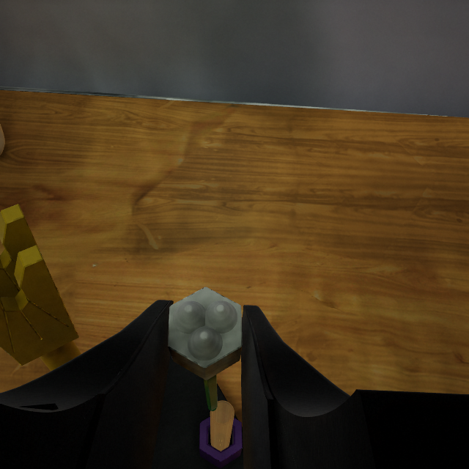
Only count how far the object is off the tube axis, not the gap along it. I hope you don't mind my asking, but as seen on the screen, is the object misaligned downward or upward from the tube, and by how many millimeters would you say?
Upward, 2.4 mm

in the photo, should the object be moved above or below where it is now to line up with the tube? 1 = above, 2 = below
2

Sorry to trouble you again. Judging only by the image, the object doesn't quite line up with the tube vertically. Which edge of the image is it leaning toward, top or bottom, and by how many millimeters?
Top, 2.4 mm

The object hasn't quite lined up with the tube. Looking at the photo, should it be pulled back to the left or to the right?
It should be pulled back to the right.

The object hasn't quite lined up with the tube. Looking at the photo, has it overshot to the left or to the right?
It has overshot to the left.

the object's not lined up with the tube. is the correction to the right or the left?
to the right

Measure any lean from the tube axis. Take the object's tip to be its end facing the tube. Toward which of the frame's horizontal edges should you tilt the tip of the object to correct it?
Toward the bottom edge
